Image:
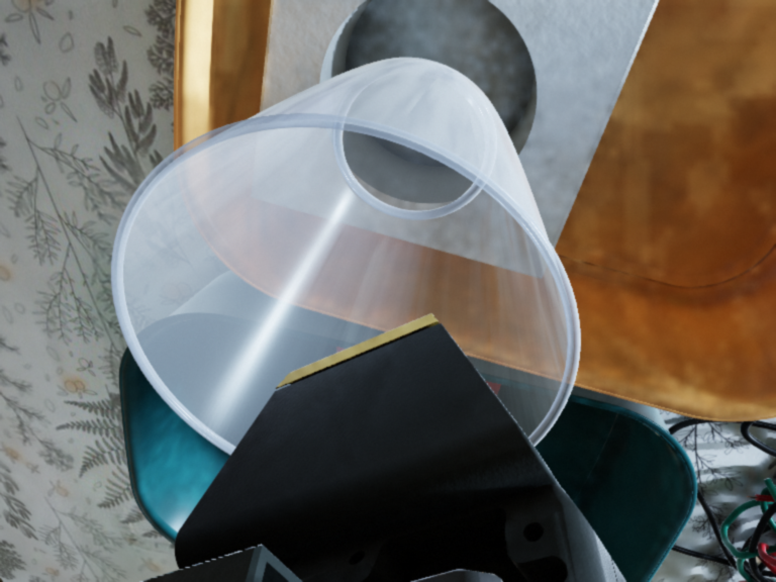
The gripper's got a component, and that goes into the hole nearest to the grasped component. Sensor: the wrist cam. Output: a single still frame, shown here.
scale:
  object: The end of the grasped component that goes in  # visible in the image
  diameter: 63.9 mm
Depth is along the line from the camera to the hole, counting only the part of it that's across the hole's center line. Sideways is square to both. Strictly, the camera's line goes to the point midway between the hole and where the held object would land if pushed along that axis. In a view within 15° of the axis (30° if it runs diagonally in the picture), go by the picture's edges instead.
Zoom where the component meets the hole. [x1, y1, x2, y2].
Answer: [200, 0, 680, 480]
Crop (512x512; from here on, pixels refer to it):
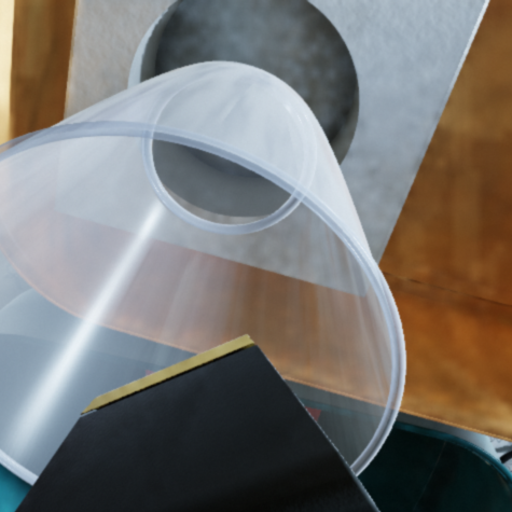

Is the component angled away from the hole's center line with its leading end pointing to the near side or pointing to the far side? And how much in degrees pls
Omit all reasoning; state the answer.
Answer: 2.8° to the near side

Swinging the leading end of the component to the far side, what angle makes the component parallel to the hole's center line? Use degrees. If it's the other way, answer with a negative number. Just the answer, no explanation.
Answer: 2.8

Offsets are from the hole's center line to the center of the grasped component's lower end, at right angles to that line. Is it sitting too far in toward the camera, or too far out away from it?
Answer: Too far out away from it

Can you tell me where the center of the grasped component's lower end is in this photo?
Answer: (228, 153)

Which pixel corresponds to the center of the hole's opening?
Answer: (240, 109)

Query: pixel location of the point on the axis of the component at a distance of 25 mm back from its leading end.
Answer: (213, 190)

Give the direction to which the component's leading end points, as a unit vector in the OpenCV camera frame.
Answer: [0.18, -0.56, 0.81]

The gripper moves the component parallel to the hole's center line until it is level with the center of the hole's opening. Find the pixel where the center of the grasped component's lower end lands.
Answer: (234, 139)

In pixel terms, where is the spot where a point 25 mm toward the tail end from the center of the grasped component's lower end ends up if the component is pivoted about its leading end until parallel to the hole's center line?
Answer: (214, 185)
